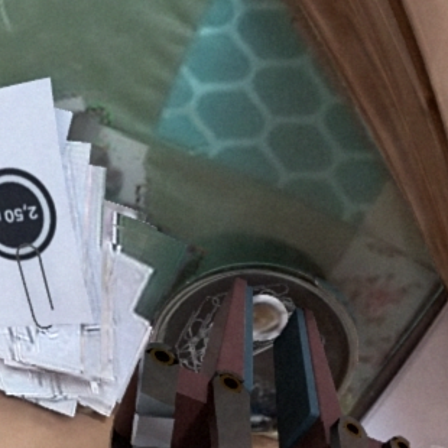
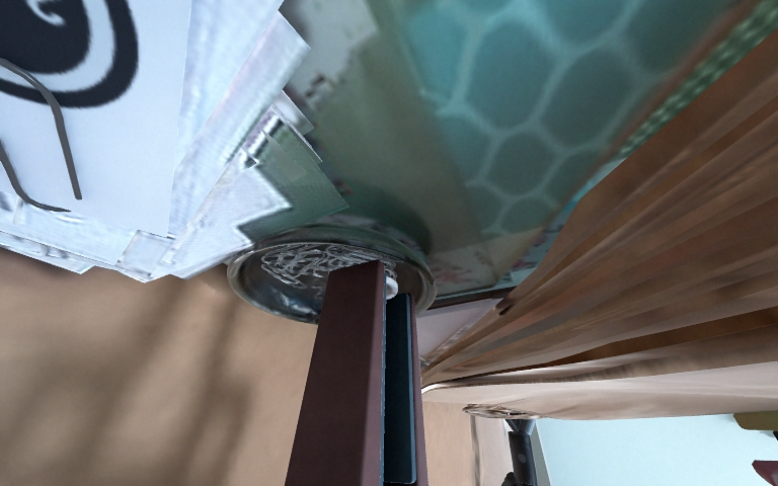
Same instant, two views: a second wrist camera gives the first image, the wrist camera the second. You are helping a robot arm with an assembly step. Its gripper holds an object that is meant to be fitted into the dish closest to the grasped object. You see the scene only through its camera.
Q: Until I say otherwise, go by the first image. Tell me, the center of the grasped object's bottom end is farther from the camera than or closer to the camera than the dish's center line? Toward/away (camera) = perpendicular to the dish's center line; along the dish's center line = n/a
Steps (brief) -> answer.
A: The first image: leading end at (262,316), dish at (254,362)
The second image: leading end at (372,286), dish at (336,296)
Let g be the gap along the axis, d the offset away from the first image's camera, and s the offset to the right in the first image
s ≈ 3.4 mm
In the first image it looks -17.7 mm out along the axis: 0.62 g + 0.79 d - 0.01 s = -17.7
In the second image it looks -5.4 mm out along the axis: 0.92 g + 0.36 d + 0.16 s = -5.4
Solving: g = 3.3 mm, d = -25.0 mm
So: Closer

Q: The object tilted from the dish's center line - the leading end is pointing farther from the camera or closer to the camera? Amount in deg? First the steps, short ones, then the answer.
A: Leading end at (262,316)
10 mm back along its center line: (262,330)
If it were straight, that would be at (262,331)
The difference has a component of 0.3 px closer to the camera
At about 2.19 px/mm, that's 0.3 / 2.19 = 0.1 mm
Its rear end leans asin(0.1 / 10) = 1° that way, so its leading end points farther from the camera
So: Farther, 1°
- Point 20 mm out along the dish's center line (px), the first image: (254,393)
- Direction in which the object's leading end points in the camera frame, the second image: [0.01, -0.81, 0.58]
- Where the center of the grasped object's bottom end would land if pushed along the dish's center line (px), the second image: (373,279)
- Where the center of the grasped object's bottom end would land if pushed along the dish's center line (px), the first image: (261,312)

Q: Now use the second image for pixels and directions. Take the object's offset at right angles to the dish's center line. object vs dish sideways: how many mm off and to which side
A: 14.9 mm, right

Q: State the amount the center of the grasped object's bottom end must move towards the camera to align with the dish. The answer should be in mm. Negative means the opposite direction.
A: -20.4

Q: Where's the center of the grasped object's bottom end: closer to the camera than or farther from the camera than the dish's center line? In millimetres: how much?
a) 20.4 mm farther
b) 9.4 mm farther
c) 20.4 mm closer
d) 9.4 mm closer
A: c
